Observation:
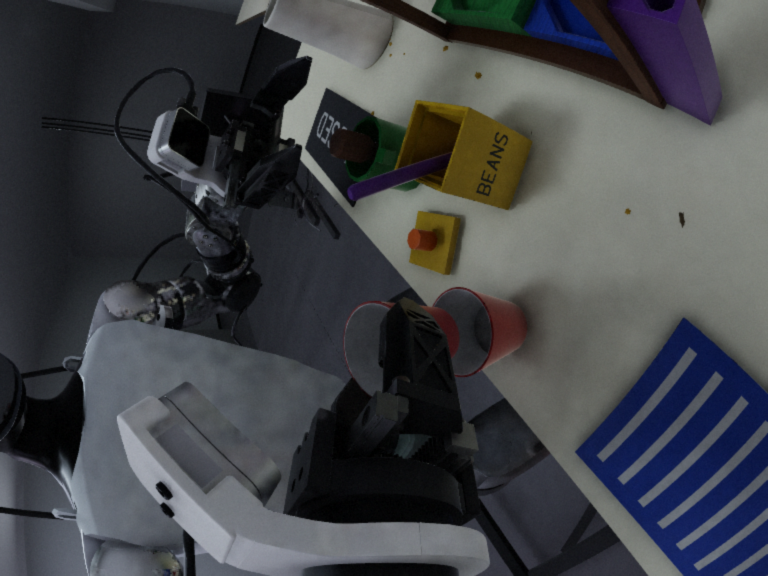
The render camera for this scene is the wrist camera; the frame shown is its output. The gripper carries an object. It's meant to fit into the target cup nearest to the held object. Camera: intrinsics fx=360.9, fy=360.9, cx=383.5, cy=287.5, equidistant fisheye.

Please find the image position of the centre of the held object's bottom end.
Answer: (435, 335)
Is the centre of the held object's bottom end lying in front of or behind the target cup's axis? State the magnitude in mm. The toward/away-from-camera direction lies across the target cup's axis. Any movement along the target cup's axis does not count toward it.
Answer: Behind, 13 mm
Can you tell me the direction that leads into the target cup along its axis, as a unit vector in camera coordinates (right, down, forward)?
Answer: [0.82, 0.01, 0.58]
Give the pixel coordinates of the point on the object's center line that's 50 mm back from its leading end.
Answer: (376, 353)
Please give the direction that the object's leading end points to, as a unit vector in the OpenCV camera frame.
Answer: [0.69, -0.09, 0.71]
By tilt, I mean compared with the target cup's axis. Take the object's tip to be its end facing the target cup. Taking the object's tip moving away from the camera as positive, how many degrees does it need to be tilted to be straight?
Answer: -10°
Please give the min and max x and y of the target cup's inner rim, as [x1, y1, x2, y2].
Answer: [429, 289, 490, 374]
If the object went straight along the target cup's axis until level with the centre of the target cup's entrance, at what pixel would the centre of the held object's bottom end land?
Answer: (442, 334)
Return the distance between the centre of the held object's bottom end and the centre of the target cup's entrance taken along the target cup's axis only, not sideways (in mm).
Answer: 6 mm
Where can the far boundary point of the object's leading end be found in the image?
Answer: (413, 338)
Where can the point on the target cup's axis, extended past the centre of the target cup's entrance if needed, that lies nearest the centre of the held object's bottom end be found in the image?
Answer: (449, 333)
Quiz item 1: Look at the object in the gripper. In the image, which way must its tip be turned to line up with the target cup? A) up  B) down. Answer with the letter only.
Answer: B
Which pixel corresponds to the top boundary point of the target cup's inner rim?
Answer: (453, 290)
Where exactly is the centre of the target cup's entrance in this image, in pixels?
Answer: (457, 332)
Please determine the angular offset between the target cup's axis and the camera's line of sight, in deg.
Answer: 44°
